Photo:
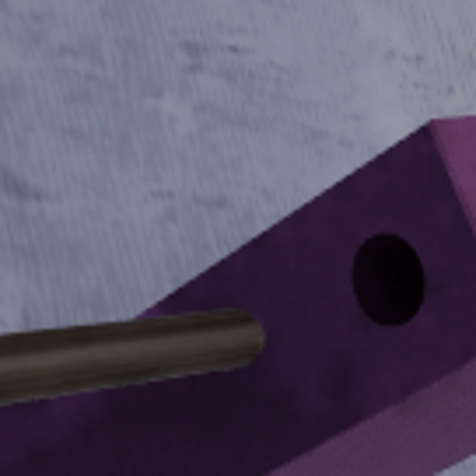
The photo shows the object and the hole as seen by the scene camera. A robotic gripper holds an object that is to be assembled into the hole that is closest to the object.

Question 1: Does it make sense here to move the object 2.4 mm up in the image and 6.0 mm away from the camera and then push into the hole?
Not yet. That move goes the wrong way. Tilt the object's back end 3.8° away from the camera, pivoting on its leading end. Shift the object 2.4 mm up in the image and 6.0 mm toward the camera. Then guide it straight in.
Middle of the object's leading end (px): [248, 336]
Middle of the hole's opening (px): [388, 280]
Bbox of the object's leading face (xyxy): [225, 306, 271, 365]
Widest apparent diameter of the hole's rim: 95 px
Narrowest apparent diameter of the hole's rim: 72 px
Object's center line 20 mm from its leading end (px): [74, 359]
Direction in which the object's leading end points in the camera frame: [0.56, -0.20, 0.81]
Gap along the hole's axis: 11.1 mm
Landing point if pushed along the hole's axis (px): [337, 319]
